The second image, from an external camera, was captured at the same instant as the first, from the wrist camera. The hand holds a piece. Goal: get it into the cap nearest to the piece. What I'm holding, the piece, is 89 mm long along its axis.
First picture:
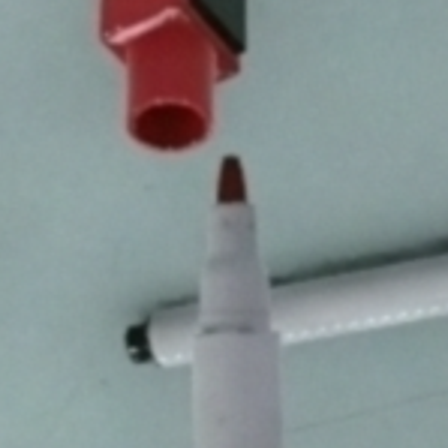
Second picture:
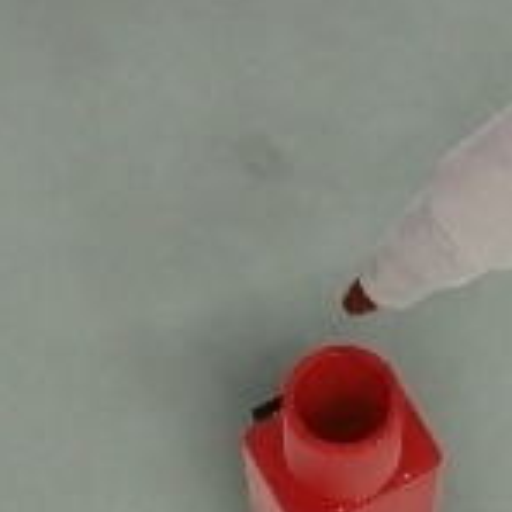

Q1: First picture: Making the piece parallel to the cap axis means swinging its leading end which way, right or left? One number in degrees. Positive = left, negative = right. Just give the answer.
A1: -1
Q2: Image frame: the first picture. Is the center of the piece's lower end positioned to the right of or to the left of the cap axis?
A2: Right
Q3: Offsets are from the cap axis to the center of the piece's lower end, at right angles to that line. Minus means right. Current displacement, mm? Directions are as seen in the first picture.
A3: -6.2 mm
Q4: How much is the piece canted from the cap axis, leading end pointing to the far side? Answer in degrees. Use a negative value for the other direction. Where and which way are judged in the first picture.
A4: -30
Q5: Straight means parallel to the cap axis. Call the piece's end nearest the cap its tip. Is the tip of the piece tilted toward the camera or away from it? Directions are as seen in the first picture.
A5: toward
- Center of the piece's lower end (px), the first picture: [230, 155]
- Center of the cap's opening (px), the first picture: [169, 126]
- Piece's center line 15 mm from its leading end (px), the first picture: [235, 301]
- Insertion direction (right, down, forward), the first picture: [-0.05, -0.90, 0.43]
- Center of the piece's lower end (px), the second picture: [350, 306]
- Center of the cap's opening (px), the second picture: [342, 399]
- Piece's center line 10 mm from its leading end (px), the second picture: [421, 255]
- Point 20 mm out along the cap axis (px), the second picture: [342, 285]
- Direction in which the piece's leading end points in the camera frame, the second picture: [-0.53, 0.33, 0.78]
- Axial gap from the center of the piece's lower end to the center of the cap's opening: 3.6 mm
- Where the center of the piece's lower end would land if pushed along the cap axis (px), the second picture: [350, 325]
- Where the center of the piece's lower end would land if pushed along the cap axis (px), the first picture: [230, 127]
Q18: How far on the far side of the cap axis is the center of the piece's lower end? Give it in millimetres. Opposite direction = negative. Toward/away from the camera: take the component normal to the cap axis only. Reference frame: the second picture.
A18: 6.1
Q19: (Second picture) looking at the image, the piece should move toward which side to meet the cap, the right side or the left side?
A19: the left side
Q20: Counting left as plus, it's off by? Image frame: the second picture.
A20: -0.6 mm
